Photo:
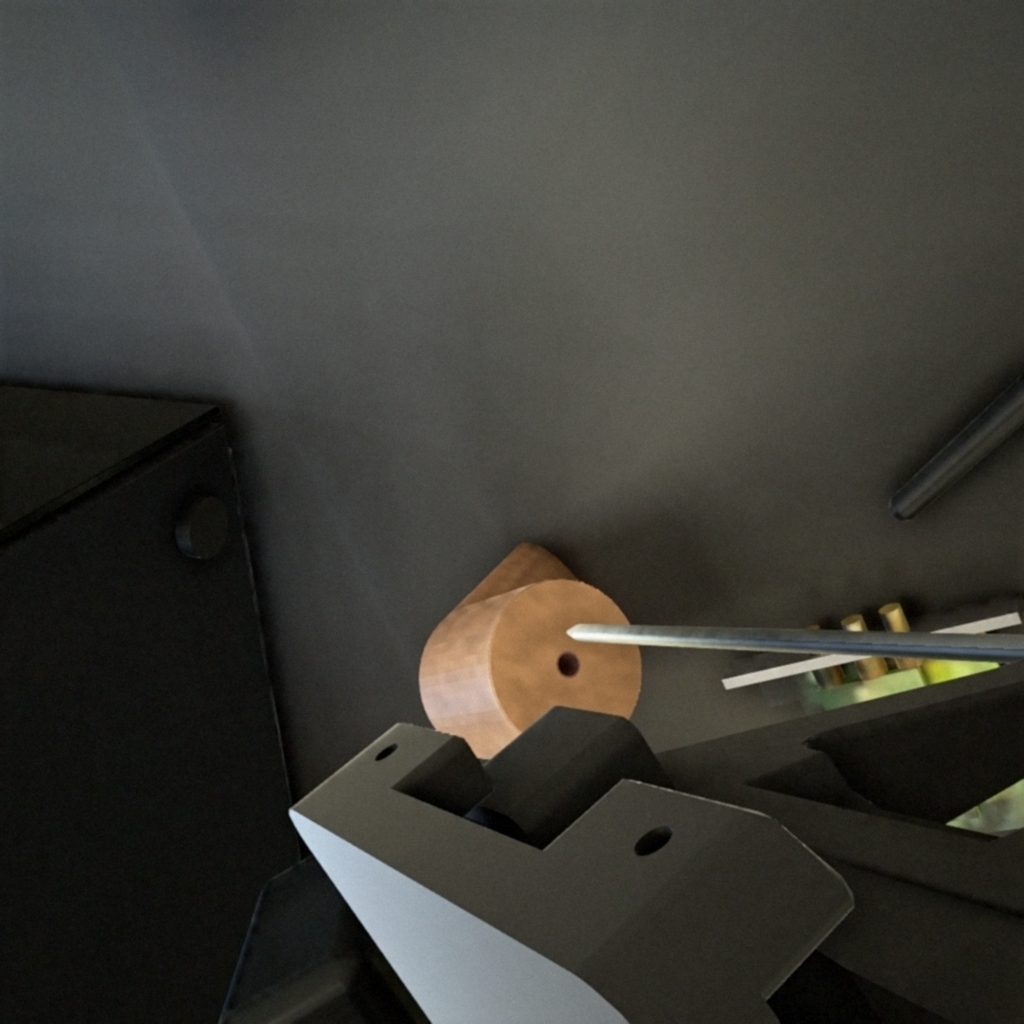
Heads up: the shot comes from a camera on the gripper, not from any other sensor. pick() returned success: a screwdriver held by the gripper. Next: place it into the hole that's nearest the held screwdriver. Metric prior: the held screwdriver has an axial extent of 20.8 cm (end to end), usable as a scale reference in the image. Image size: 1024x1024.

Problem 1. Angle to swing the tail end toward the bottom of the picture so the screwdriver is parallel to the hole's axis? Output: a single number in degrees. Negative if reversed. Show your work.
Leading end at (568, 632)
50 mm back along its center line: (686, 637)
If it were straight, that would be at (689, 602)
The difference has a component of 33.4 px toward the bottom of the picture
At about 5.04 px/mm, that's 33.4 / 5.04 = 6.6 mm
Its tail end leans asin(6.6 / 50) = 8° that way, so its leading end points toward the top of the picture
Answer: -8

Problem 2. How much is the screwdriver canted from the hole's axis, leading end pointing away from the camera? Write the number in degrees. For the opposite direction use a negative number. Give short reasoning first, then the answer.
If it were straight, the screwdriver would be seen about 30° from end-on
It's seen about 28° from end-on
Its tail end leans 30 - 28 = 2° nearer to the camera, so its leading end points further from the camera
Answer: 2

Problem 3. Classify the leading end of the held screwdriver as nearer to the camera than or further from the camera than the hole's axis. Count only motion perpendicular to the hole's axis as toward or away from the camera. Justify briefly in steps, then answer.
Leading end at (568, 632), hole at (568, 664)
Gap along the axis ≈ 13.4 mm
Pushed straight in, it lands at (541, 638)
Its miss has a component of 20.2 px nearer to the camera
Scale that way ≈ 3.54 px/mm
Offset = 20.2 / 3.54 = 5.7 mm
Answer: Nearer

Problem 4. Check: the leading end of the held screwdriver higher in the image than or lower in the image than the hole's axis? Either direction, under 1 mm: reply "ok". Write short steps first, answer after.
Leading end at (568, 632), hole at (568, 664)
Gap along the axis ≈ 13.4 mm
Pushed straight in, it lands at (541, 638)
Its miss has a component of 31.2 px toward the top of the picture
Scale that way ≈ 4.08 px/mm
Offset = 31.2 / 4.08 = 7.6 mm
Answer: Higher
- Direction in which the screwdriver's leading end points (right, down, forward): [-0.43, 0.07, 0.90]
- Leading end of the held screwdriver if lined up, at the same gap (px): (595, 659)
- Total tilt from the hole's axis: 8°
